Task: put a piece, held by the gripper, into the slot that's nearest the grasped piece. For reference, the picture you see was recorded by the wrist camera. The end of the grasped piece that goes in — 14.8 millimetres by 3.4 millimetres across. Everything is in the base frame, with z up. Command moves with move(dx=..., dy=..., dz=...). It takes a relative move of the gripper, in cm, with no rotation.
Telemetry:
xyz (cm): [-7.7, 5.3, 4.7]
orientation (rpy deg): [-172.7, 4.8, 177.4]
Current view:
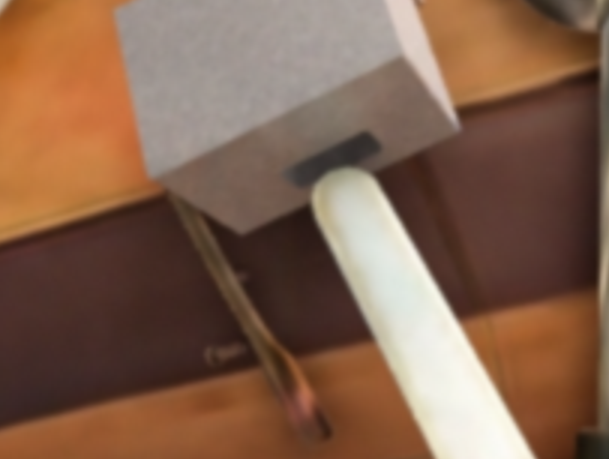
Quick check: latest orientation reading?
[-172.7, 4.8, 177.4]
